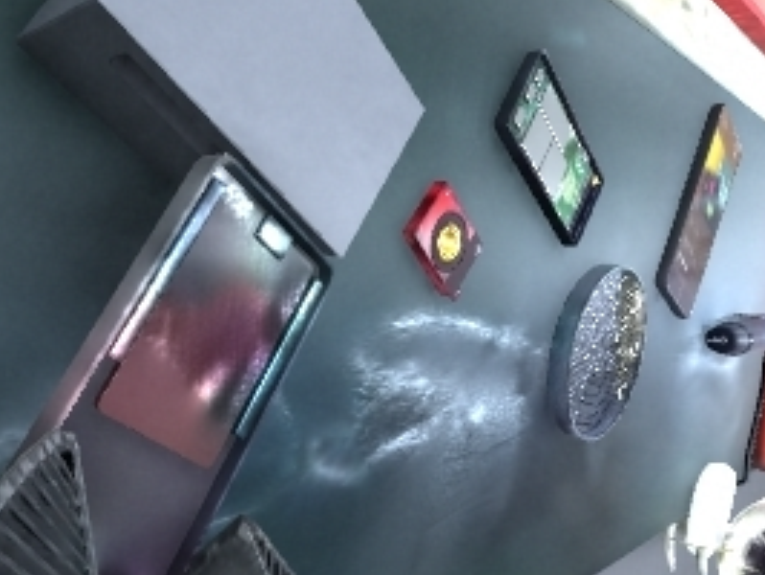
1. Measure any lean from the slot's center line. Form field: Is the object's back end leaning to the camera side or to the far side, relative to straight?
The back end leans 2° to the camera side.
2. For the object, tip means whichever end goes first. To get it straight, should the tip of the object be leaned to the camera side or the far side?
Lean it 2° to the camera side.
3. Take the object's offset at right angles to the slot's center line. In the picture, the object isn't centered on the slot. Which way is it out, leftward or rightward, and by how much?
Rightward, 28 mm
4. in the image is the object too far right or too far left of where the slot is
too far right
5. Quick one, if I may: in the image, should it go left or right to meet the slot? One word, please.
left
